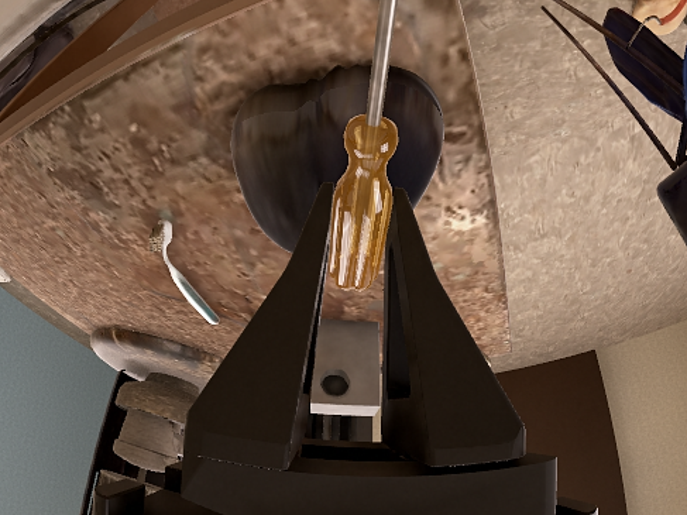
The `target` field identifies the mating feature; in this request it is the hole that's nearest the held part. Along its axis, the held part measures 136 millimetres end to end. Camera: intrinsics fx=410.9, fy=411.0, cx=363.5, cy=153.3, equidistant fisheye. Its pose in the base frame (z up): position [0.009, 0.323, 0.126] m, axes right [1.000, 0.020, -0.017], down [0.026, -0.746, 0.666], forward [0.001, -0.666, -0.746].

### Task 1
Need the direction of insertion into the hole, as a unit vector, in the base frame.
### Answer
[-0.09, -1.00, 0.00]

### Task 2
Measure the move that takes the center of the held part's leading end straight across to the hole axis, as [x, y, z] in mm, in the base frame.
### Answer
[0.2, 0.0, -1.5]

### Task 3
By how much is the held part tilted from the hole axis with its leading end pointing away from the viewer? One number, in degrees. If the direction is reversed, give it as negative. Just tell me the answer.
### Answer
-4

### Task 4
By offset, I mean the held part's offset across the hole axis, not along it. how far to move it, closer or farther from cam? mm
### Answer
farther, 2 mm

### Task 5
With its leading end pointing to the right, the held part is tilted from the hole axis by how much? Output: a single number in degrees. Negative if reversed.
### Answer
+1

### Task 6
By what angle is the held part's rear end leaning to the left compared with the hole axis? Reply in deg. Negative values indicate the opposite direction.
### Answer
+1
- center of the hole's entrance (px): (335, 382)
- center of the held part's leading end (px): (352, 277)
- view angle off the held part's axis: 35°
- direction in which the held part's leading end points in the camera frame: [-0.09, 0.79, 0.61]

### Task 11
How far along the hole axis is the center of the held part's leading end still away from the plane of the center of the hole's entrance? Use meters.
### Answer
Can't tell exactly at this size: roughly 0.119 to 0.148 m. A closer look would settle it.
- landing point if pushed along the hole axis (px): (334, 384)
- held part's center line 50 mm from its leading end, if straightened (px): (368, 180)
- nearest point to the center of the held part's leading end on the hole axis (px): (353, 273)
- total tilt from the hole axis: 4°
